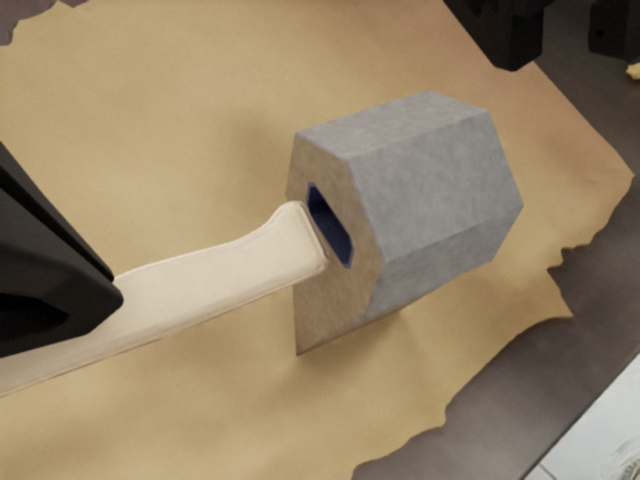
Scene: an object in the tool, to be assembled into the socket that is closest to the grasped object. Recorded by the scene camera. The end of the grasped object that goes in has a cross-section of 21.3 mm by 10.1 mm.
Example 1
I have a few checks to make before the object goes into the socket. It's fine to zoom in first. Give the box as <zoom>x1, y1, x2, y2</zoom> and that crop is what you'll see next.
<zoom>60, 90, 430, 460</zoom>
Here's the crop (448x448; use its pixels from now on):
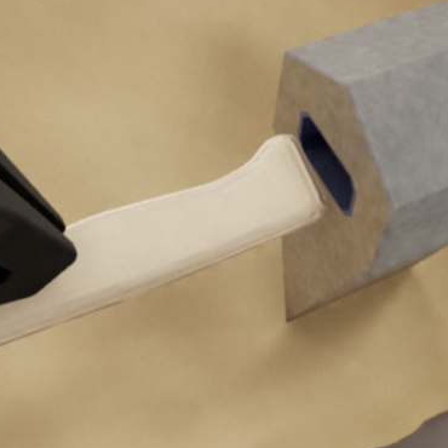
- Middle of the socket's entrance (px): (325, 163)
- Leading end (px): (310, 174)
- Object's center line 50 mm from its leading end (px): (102, 254)
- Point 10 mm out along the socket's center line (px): (288, 177)
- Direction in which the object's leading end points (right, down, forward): [0.89, -0.34, 0.31]
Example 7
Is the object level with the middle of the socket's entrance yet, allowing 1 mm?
No
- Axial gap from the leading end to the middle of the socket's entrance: 5 mm
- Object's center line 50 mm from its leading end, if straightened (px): (104, 252)
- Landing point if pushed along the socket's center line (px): (330, 166)
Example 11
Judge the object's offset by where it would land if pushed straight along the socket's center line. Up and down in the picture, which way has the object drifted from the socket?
Down
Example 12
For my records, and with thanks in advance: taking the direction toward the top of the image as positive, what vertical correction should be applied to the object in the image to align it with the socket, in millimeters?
+1 mm
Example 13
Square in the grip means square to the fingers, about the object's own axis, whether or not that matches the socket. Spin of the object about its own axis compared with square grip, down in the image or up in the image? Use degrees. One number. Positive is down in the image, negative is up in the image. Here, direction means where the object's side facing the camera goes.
15
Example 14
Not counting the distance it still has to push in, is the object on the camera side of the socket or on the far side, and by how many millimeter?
On the camera side, 2 mm.
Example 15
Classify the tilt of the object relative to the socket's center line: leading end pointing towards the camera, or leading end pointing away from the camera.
Towards
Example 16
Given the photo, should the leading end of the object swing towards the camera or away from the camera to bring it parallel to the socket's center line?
Away
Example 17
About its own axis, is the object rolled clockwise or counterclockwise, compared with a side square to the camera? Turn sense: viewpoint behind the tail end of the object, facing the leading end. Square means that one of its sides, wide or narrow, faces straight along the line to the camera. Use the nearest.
Counterclockwise
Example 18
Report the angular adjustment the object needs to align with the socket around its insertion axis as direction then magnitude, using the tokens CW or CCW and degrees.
CCW 17
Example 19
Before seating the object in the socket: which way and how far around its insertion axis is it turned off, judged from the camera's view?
clockwise 17°
